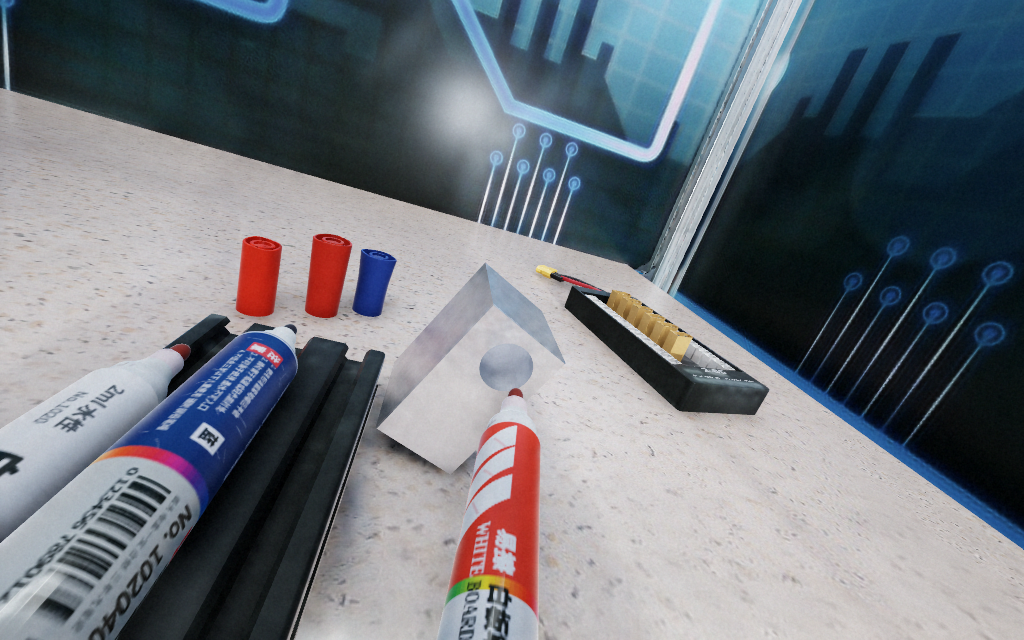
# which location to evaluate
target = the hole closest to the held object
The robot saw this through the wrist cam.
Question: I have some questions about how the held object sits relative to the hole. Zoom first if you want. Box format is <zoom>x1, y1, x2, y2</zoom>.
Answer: <zoom>420, 270, 700, 550</zoom>
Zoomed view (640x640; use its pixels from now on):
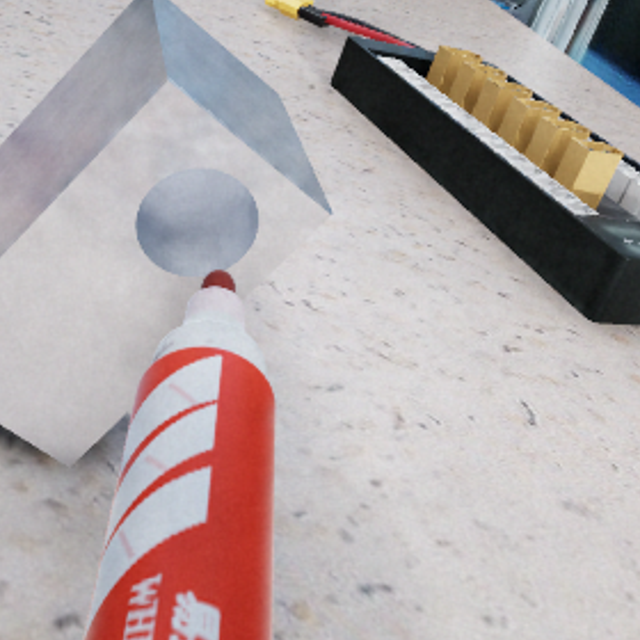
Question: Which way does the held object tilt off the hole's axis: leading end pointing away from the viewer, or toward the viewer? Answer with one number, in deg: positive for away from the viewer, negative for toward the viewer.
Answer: 2
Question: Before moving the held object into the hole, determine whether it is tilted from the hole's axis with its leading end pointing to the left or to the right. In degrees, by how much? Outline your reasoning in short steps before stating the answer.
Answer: Leading end at [219, 275]
50 mm back along its center line: [185, 578]
If it were straight, that would be at [285, 579]
The difference has a component of 97.8 px to the left
At about 11.48 px/mm, that's 97.8 / 11.48 = 8.5 mm
Its tail end leans asin(8.5 / 50) = 10° that way, so its leading end points to the right
So: 10 degrees right
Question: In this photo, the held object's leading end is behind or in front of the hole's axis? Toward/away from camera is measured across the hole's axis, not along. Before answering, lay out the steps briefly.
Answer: Leading end at [219, 275], hole at [197, 223]
Gap along the axis ≈ 1.4 mm
Pushed straight in, it lands at [218, 270]
Its miss has a component of 49.6 px away from the viewer
Scale that way ≈ 6.56 px/mm
Offset = 49.6 / 6.56 = 7.6 mm
So: behind
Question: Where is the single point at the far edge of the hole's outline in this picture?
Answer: [208, 275]
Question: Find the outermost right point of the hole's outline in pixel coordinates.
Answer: [258, 211]
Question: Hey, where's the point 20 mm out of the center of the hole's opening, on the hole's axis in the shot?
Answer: [214, 310]
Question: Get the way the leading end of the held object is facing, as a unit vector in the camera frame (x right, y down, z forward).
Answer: [0.07, -0.38, 0.92]
